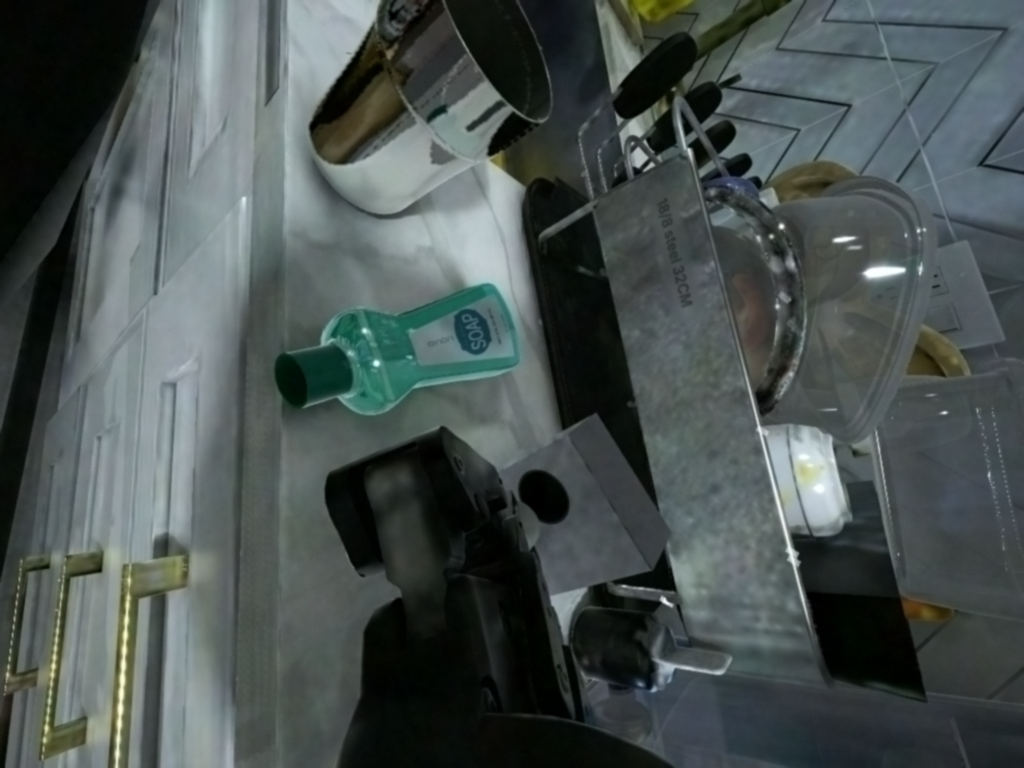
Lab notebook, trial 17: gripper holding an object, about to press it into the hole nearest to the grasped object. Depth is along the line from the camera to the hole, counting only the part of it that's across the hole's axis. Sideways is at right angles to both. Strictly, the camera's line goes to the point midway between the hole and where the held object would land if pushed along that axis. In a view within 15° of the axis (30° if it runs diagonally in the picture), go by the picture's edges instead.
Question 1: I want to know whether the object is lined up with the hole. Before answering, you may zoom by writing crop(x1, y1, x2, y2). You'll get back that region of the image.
crop(470, 440, 610, 580)
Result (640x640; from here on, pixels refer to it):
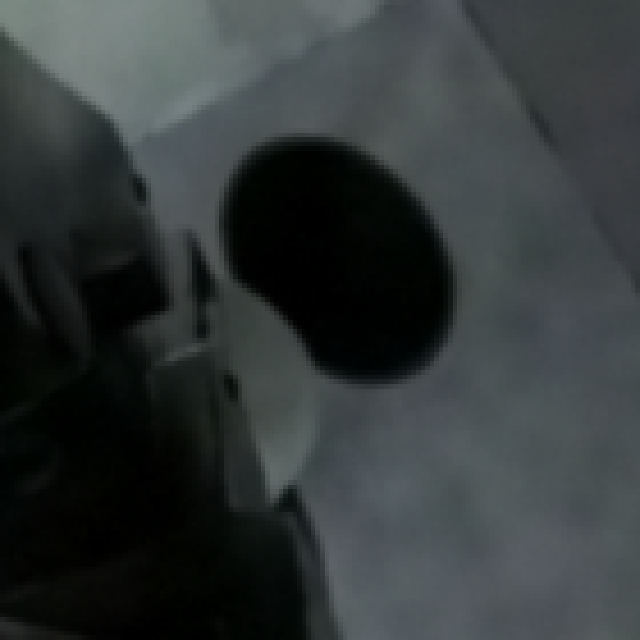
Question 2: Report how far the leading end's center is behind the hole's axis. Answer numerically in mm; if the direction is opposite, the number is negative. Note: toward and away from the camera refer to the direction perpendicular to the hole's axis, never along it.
11
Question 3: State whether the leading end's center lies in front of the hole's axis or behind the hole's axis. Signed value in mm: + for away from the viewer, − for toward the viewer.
11
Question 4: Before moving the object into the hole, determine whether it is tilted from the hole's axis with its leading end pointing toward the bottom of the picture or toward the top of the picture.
Up
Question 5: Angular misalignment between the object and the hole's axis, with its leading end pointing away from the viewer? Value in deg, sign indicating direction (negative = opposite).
2
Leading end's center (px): (216, 375)
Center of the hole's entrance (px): (333, 261)
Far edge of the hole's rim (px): (267, 322)
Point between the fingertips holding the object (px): (137, 429)
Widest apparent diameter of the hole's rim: 254 px
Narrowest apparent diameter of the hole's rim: 185 px
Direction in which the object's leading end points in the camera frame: [0.46, -0.29, 0.84]
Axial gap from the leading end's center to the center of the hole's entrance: 12 mm
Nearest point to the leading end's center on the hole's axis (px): (271, 317)
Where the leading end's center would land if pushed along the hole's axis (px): (278, 317)
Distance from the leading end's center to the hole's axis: 11 mm
